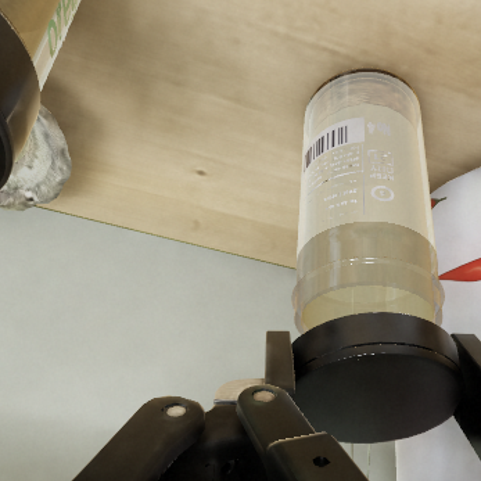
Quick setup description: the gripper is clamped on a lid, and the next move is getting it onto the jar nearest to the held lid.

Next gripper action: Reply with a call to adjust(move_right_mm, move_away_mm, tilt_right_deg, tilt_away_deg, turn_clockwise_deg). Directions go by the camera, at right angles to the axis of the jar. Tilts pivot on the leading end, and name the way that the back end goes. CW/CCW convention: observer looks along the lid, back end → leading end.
adjust(0.2, 3.4, -5, 7, 0)

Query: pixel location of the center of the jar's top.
(366, 322)

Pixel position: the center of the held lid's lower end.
(367, 365)

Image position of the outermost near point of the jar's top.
(365, 281)

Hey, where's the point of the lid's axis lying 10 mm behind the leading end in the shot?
(371, 395)

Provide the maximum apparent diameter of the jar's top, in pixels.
149 px

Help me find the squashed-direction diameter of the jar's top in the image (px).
73 px

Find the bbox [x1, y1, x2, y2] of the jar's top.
[293, 281, 442, 355]

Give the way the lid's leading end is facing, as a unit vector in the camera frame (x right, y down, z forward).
[0.01, -0.76, 0.65]

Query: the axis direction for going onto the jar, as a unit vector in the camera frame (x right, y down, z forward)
[0.08, -0.84, 0.54]

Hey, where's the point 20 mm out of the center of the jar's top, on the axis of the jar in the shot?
(368, 381)

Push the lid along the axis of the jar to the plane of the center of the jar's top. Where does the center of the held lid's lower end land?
(366, 317)

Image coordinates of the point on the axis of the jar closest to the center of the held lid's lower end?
(368, 370)

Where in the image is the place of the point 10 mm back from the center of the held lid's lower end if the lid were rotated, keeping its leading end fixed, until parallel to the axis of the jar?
(368, 397)

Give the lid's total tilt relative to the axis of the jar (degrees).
9°
